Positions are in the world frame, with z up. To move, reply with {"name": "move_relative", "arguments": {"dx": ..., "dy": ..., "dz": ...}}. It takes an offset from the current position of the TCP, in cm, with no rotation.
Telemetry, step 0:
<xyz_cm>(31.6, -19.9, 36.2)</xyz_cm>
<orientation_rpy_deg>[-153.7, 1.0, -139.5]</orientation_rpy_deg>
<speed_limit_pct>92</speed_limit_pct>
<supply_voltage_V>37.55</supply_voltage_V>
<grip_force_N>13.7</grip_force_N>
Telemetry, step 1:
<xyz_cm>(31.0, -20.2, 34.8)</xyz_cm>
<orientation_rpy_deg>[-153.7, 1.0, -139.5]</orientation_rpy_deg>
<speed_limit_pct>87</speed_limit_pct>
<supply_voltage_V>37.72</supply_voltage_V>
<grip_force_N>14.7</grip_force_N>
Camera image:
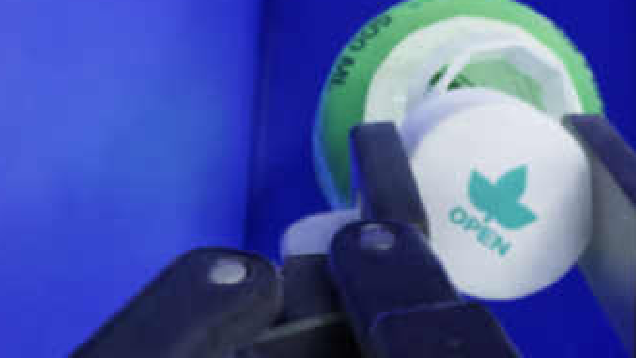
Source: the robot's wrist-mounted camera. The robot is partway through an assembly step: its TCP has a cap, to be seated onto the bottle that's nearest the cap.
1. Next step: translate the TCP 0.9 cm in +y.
{"name": "move_relative", "arguments": {"dx": 0.0, "dy": 0.9, "dz": 0.0}}
